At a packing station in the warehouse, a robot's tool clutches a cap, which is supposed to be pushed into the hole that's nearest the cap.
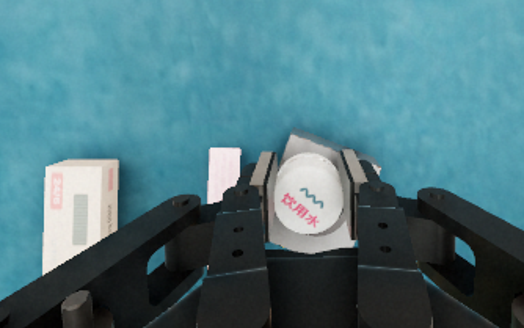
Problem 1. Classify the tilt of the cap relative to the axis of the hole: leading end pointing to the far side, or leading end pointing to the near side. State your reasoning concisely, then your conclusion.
If it were straight, the cap would be seen about 18° from end-on
It's seen about 25° from end-on
Its back end leans 25 - 18 = 7° to the far side, so its leading end points to the near side
Final answer: near side

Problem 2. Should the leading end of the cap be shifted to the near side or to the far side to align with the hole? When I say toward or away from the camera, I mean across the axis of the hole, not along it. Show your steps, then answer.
Leading end at (308, 184), hole at (316, 202)
Gap along the axis ≈ 4.3 mm
Pushed straight in, it lands at (308, 181)
Its miss has a component of 20.9 px to the near side
Scale that way ≈ 2.09 px/mm
Offset = 20.9 / 2.09 = 10.0 mm
Final answer: far side
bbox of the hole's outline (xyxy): [283, 168, 350, 236]
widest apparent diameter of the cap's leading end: 64 px
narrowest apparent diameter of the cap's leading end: 62 px
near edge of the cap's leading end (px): (308, 152)
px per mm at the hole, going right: 2.1
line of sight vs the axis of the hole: 20 degrees
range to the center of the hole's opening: 17.4 cm
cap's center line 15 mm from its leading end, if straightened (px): (307, 195)
